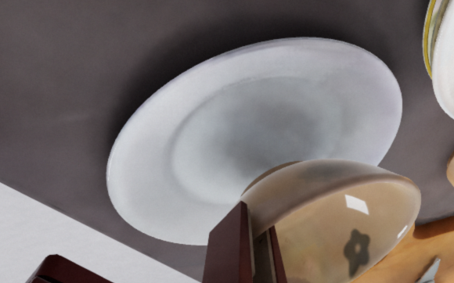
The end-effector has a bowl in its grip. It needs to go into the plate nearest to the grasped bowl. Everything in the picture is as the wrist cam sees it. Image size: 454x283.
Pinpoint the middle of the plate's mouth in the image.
[264, 167]
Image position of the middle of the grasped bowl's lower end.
[280, 193]
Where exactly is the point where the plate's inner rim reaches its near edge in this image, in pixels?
[221, 62]
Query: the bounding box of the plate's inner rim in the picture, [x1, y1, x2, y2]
[113, 46, 397, 243]
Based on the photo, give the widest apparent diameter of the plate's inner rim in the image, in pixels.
299 px
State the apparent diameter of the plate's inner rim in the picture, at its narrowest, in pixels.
175 px
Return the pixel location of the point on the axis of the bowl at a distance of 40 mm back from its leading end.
[310, 247]
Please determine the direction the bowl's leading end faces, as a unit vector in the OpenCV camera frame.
[-0.38, -0.65, 0.66]
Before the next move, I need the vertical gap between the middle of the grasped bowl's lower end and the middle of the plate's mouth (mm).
6.0 mm
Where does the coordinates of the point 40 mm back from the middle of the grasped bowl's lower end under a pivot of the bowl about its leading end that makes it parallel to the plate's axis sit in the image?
[304, 250]
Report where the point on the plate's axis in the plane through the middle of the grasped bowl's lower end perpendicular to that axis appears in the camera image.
[268, 175]
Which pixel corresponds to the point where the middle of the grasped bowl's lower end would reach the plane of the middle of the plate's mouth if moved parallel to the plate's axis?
[277, 185]
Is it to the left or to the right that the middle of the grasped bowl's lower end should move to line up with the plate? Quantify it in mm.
left, 2.8 mm
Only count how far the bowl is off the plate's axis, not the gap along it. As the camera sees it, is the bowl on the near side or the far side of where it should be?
the far side
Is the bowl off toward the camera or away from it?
away
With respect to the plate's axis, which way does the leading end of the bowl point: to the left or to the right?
left
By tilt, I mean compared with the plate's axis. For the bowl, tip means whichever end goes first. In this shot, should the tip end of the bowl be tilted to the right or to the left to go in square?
It should be tilted to the right.
